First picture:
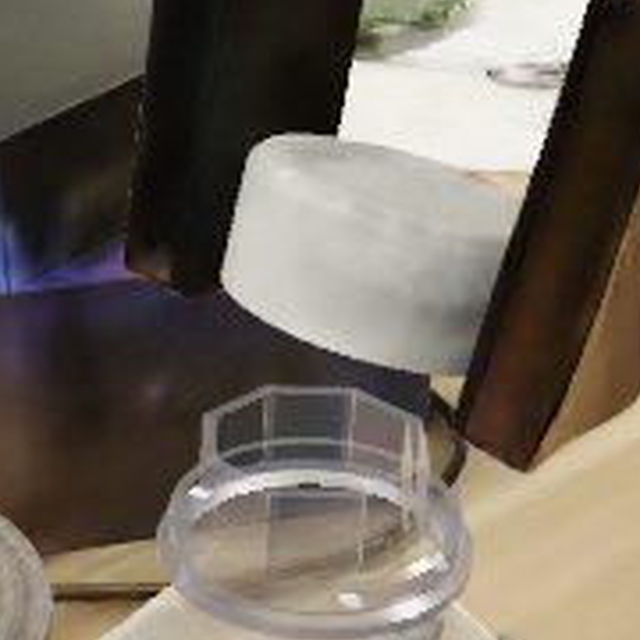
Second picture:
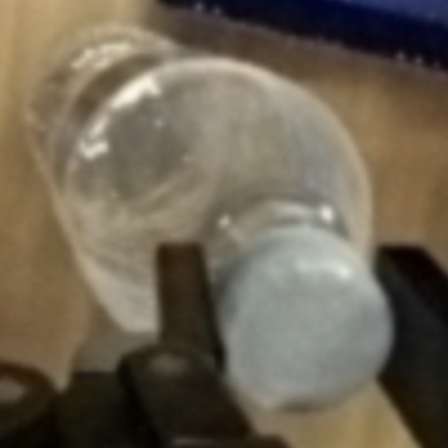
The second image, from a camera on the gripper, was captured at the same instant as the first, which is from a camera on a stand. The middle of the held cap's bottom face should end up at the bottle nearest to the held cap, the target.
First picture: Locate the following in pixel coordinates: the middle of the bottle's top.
(314, 438)

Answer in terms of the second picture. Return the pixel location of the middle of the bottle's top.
(291, 272)

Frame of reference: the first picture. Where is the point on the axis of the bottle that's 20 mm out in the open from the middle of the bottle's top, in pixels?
(328, 230)

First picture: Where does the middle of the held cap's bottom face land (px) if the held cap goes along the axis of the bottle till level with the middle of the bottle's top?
(359, 455)

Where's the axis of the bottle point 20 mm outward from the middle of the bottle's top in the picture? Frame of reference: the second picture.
(334, 313)

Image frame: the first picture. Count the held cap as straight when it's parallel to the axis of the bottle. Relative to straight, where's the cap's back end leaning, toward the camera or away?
It's leaning away from the camera.

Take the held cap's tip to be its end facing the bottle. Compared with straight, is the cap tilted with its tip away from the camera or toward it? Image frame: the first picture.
It's tilted with its tip toward the camera.

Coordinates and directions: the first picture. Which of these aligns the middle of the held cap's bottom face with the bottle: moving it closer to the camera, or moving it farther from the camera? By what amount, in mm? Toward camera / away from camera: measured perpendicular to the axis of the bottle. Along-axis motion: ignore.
farther, 2.5 mm

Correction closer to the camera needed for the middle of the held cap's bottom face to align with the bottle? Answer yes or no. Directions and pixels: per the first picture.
no

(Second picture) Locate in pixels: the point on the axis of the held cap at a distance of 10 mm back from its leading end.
(303, 340)

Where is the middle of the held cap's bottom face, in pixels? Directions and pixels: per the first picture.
(371, 312)

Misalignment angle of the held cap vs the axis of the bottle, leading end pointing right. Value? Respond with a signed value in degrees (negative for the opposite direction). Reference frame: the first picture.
-12.8

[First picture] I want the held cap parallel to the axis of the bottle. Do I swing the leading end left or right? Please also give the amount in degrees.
right, 12.8 deg

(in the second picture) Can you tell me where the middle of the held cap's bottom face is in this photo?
(290, 302)

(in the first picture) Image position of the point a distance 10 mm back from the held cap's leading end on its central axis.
(407, 198)

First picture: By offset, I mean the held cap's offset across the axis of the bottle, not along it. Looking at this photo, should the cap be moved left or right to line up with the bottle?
It should be moved left.

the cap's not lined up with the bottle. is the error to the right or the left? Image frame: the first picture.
to the right

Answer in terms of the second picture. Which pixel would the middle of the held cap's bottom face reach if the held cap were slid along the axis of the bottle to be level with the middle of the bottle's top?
(264, 274)
